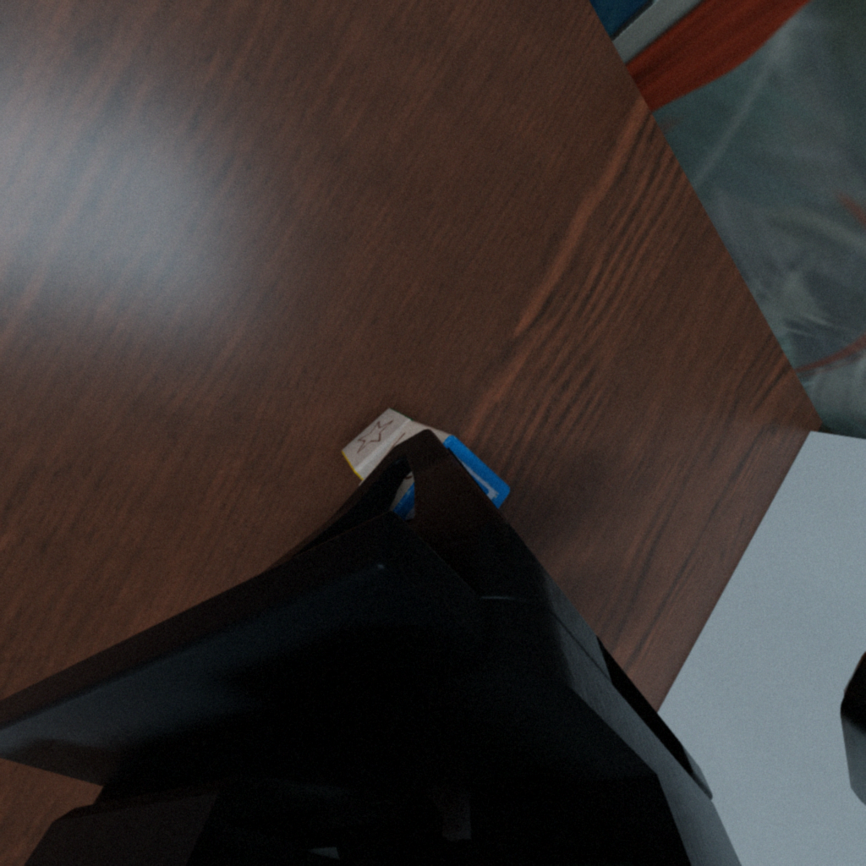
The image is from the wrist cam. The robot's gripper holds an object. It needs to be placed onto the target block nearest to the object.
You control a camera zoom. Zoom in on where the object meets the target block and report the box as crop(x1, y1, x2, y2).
crop(290, 340, 490, 540)
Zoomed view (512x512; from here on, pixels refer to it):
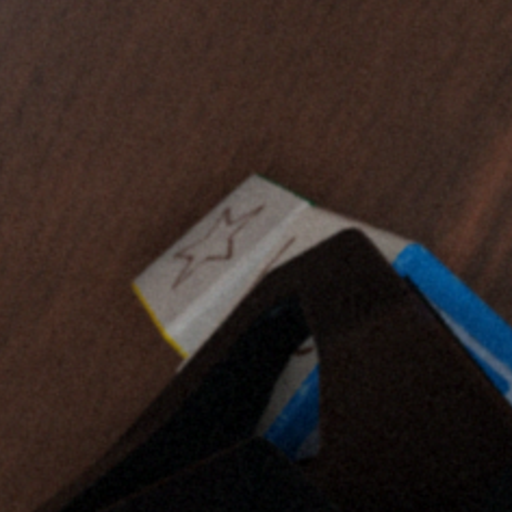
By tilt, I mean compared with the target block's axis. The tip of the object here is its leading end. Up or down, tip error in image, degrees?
Down 2°
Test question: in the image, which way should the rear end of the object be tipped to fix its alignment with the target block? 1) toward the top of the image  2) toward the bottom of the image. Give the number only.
2
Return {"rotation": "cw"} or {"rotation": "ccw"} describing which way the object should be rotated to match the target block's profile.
{"rotation": "cw"}
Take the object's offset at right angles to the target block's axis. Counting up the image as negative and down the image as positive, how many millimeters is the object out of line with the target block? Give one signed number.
-2 mm
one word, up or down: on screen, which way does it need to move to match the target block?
down
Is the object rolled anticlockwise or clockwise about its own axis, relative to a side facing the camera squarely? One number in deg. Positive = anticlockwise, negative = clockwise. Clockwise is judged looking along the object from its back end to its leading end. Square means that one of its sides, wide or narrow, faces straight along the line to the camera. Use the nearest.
-2
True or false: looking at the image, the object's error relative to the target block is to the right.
False
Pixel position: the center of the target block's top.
x=299, y=332
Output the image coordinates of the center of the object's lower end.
x=316, y=345
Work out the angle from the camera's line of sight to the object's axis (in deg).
29
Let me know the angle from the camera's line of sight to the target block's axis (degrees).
27
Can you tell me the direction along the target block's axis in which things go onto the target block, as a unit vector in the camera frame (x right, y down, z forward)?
[-0.41, -0.22, 0.89]
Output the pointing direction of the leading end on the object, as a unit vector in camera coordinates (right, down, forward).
[-0.45, -0.17, 0.88]
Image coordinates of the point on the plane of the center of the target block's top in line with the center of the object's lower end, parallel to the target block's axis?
x=289, y=321
